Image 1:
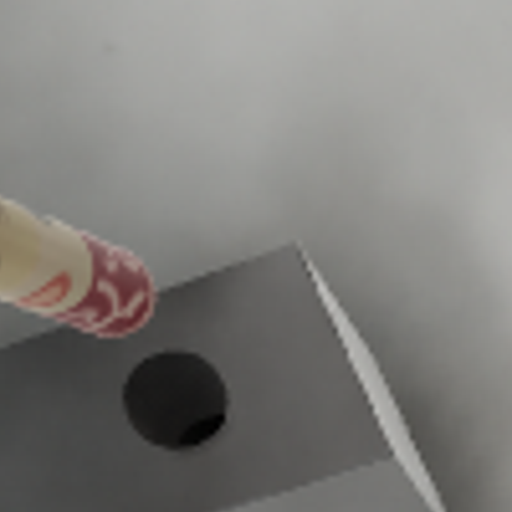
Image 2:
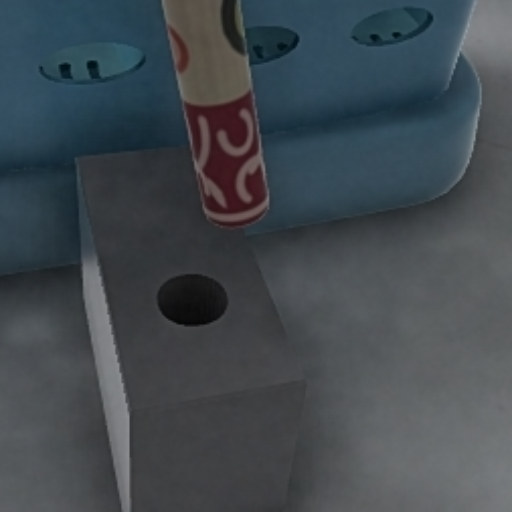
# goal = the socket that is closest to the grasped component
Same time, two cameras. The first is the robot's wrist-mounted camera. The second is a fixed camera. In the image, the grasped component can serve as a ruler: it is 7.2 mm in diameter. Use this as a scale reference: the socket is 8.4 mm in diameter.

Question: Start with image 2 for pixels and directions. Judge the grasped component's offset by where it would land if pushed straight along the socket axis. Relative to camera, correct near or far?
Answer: Near
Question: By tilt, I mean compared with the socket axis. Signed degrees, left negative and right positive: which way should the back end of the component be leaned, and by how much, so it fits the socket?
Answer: +12°
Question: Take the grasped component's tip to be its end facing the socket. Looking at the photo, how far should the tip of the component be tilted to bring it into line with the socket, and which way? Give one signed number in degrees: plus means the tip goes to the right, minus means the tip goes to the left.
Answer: -12°
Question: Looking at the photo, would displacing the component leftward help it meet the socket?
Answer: Yes
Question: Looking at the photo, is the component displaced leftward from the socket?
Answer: No
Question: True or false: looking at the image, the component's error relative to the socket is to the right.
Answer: True
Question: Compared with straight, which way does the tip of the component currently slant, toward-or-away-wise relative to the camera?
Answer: Toward the camera
